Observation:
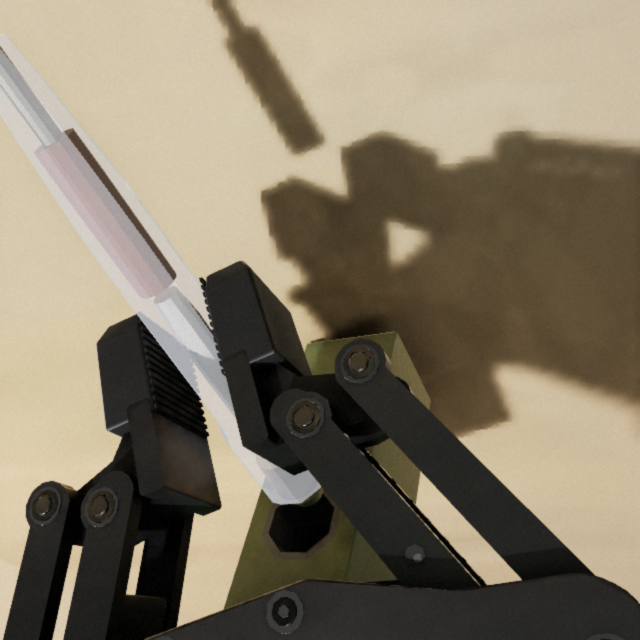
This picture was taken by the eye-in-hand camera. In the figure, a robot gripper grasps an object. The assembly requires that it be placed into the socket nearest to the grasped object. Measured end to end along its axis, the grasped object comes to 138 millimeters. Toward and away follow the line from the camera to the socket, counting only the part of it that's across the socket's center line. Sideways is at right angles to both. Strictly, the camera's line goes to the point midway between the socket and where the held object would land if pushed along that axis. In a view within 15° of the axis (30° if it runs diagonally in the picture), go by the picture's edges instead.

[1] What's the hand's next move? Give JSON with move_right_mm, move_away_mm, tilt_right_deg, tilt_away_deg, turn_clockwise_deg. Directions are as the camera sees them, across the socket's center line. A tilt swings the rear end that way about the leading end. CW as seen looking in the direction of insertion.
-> {"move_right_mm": -4.5, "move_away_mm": 3.2, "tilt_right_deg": -1, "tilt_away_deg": -6, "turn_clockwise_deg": 0}
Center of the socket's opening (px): [301, 520]
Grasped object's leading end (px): [310, 495]
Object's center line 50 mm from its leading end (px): [172, 304]
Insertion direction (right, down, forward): [0.40, 0.69, 0.60]
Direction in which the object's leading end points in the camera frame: [0.44, 0.74, 0.51]
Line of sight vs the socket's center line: 41°
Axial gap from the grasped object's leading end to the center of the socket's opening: 0.0076 m
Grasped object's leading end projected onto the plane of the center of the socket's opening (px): [326, 515]
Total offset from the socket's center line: 0.0056 m
